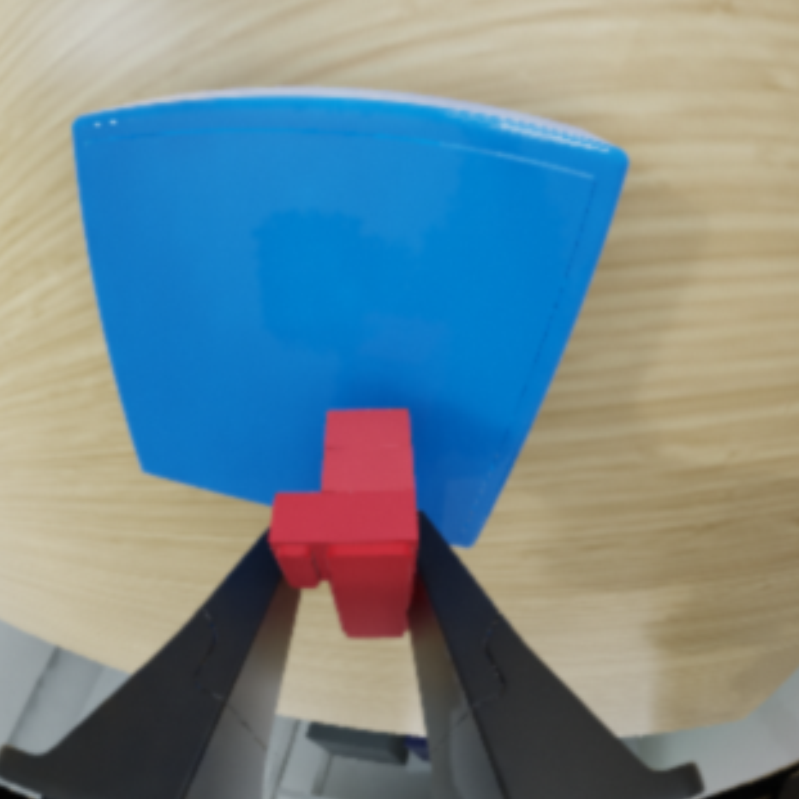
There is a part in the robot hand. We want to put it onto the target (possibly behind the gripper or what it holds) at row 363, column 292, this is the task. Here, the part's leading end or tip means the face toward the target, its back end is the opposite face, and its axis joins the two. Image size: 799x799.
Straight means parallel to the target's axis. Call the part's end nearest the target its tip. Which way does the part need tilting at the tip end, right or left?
Right
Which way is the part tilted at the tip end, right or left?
Left
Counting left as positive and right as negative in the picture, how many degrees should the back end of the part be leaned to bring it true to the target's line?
14°
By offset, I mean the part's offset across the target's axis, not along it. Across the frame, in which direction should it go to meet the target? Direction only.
left
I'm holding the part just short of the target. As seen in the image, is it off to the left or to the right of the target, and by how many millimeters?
To the right, 26.5 mm
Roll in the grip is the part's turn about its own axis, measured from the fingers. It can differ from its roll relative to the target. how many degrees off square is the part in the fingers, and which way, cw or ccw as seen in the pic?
4° ccw
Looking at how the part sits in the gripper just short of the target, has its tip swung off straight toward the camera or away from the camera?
Its tip has swung 3° toward the camera.
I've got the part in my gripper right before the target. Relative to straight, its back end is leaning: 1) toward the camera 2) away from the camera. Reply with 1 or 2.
2
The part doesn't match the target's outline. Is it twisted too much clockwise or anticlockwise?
anticlockwise
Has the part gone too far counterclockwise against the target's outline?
Yes
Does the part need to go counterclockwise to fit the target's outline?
No
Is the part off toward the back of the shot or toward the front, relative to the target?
Toward the back
